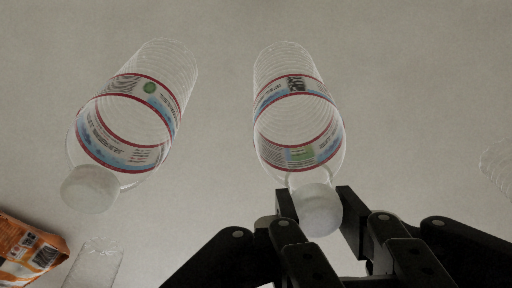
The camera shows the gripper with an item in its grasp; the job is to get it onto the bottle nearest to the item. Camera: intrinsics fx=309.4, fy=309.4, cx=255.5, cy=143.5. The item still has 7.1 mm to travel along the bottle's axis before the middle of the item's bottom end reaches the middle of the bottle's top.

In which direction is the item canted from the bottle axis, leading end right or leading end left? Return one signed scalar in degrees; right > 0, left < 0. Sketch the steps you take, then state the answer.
Leading end at [312, 204]
10 mm back along its center line: [316, 216]
If it were straight, that would be at [316, 219]
The difference has a component of 1.2 px right
At about 2.0 px/mm, that's 1.2 / 2.0 = 0.6 mm
Its rear end leans asin(0.6 / 10) = 3° that way, so its leading end points left
Answer: -3
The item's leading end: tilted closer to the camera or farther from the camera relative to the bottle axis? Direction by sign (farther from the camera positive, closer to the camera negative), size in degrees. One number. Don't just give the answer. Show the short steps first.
Leading end at [312, 204]
10 mm back along its center line: [316, 216]
If it were straight, that would be at [316, 219]
The difference has a component of 1.8 px closer to the camera
At about 1.35 px/mm, that's 1.8 / 1.35 = 1.3 mm
Its rear end leans asin(1.3 / 10) = 7° that way, so its leading end points farther from the camera
Answer: 7
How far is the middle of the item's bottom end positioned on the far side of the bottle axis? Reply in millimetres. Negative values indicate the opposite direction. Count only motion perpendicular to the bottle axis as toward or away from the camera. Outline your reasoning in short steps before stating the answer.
Leading end at [312, 204], bottle at [311, 192]
Gap along the axis ≈ 7.1 mm
Pushed straight on, it lands at [310, 195]
Its miss has a component of 2.7 px farther from the camera
Scale that way ≈ 1.32 px/mm
Offset = 2.7 / 1.32 = 2.0 mm
Answer: 2.0
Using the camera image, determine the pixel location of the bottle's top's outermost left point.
[291, 196]
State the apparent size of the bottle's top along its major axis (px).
41
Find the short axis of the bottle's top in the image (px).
30
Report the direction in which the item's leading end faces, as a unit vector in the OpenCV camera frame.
[-0.04, -0.44, 0.90]
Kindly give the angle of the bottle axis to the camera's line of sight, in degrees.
44
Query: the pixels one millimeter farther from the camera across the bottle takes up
1.3
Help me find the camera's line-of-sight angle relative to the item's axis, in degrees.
39
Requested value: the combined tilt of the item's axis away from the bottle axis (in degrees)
8
